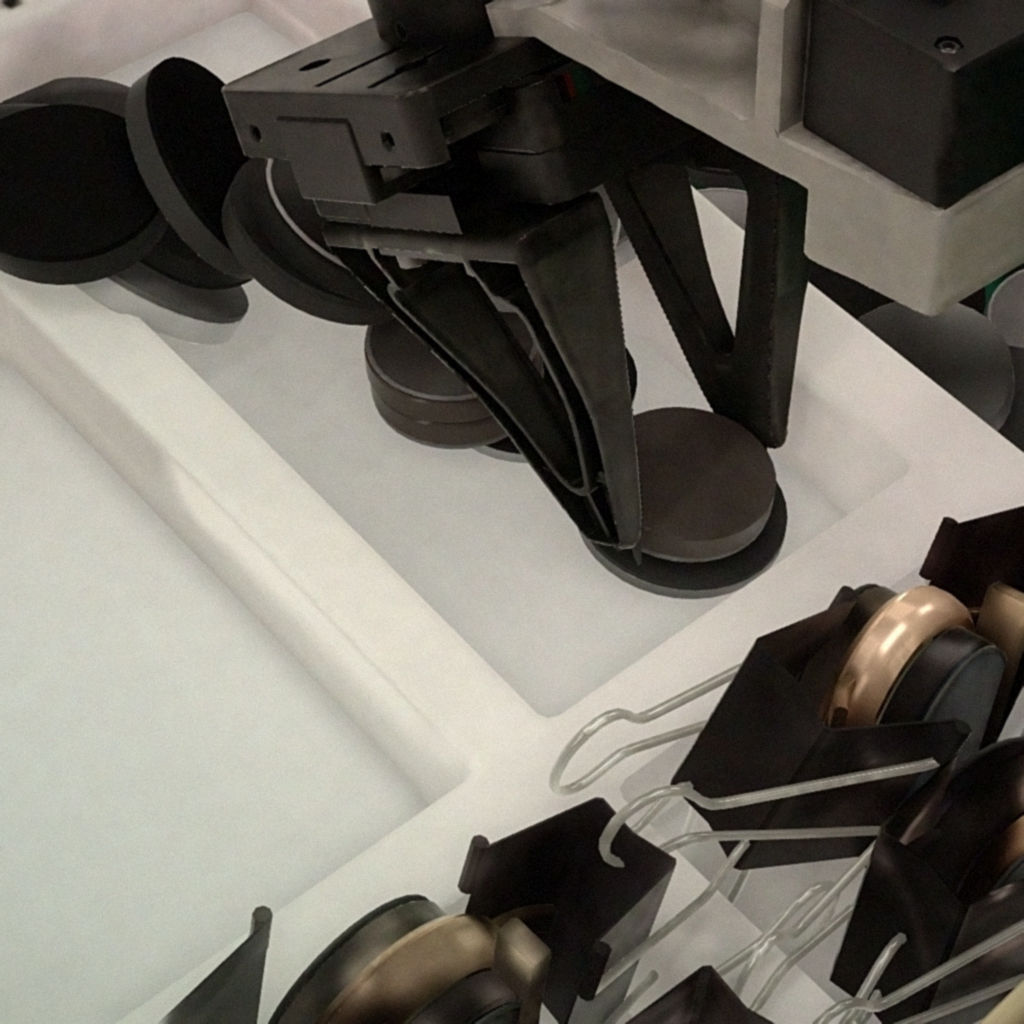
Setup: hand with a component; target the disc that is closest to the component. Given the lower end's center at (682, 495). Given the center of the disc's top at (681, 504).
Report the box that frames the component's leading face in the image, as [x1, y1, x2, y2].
[594, 431, 769, 562]
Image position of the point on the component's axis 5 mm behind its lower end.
(685, 478)
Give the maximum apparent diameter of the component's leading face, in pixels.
176
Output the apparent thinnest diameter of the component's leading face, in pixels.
129
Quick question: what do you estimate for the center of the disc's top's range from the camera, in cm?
49.1 cm
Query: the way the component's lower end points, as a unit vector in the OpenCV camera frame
[-0.07, 0.66, 0.75]
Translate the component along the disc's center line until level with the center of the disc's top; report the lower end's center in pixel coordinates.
(680, 504)
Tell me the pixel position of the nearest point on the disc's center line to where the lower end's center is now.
(682, 495)
